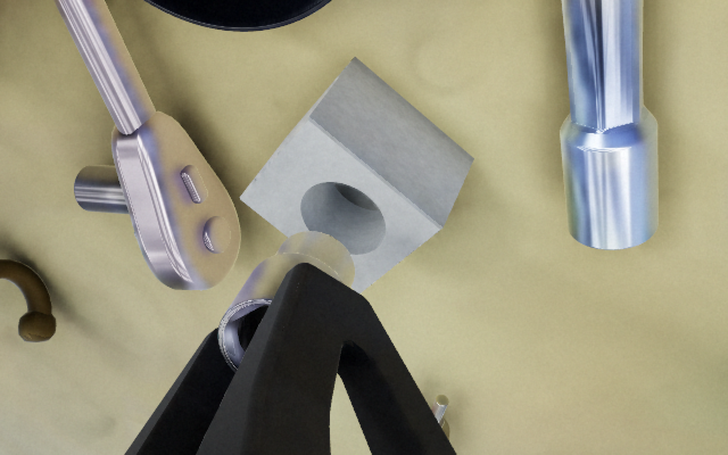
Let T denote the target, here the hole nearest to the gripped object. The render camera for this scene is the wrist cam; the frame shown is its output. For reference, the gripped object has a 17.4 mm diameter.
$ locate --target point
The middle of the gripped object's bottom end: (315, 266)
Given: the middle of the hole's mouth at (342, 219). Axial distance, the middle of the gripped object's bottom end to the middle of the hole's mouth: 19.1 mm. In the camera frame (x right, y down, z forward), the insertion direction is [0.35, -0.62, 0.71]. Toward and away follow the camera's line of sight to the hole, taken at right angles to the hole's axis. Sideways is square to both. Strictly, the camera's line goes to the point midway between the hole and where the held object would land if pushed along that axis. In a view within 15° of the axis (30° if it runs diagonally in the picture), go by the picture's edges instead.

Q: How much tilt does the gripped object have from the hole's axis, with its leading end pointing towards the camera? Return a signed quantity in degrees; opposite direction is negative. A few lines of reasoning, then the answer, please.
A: If it were straight, the gripped object would be seen about 49° from end-on
It's seen about 34° from end-on
Its tail end leans 49 - 34 = 15° towards the camera, so its leading end points away from the camera
Answer: -15
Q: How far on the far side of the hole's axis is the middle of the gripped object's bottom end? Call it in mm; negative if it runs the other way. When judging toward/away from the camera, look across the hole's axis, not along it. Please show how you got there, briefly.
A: Leading end at (315, 266), hole at (342, 219)
Gap along the axis ≈ 19.1 mm
Pushed straight in, it lands at (354, 201)
Its miss has a component of 21.3 px towards the camera
Scale that way ≈ 3.65 px/mm
Offset = 21.3 / 3.65 = 5.8 mm
Answer: -5.8
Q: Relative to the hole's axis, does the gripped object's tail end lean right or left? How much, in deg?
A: Right, 2°
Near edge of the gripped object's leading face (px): (333, 236)
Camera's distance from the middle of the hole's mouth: 16.1 cm
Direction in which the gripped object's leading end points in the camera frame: [0.22, -0.46, 0.86]
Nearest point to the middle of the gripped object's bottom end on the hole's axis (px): (303, 283)
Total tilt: 15°
